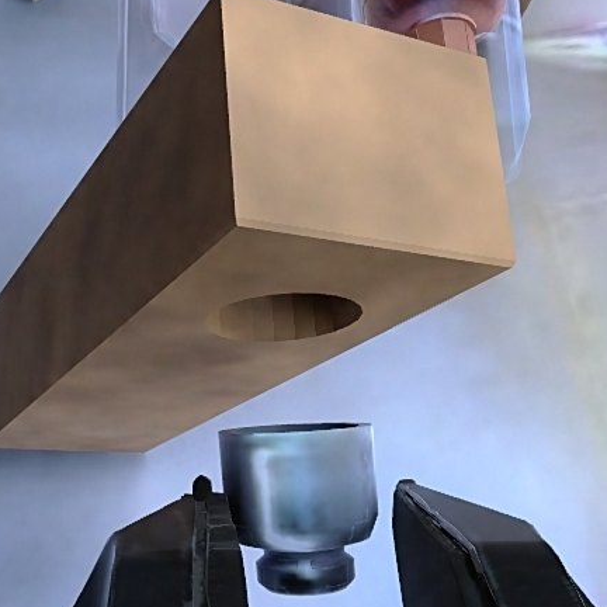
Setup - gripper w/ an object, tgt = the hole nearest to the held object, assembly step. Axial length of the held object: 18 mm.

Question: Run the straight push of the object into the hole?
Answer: Not yet. Tilt the object's back end 15 deg closer to the camera, pivoting on its leading end. Move the object 2.3 mm closer to the camera. Then guide it straight in.
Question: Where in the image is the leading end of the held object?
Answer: (294, 426)
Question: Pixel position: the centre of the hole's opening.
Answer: (283, 319)
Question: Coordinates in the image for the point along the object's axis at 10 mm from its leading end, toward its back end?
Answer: (300, 514)
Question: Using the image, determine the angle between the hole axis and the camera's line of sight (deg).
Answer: 72
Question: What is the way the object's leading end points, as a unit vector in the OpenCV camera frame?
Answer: [-0.07, -1.00, 0.01]
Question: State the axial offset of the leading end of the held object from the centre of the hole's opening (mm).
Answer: 12.1
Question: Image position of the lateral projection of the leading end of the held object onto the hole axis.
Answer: (291, 422)
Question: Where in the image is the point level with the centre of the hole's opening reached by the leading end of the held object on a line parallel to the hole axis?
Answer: (286, 325)
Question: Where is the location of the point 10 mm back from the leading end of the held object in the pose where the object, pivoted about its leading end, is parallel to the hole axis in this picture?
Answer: (301, 514)
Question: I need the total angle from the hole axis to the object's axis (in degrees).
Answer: 15
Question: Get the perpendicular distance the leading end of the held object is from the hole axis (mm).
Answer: 2.4
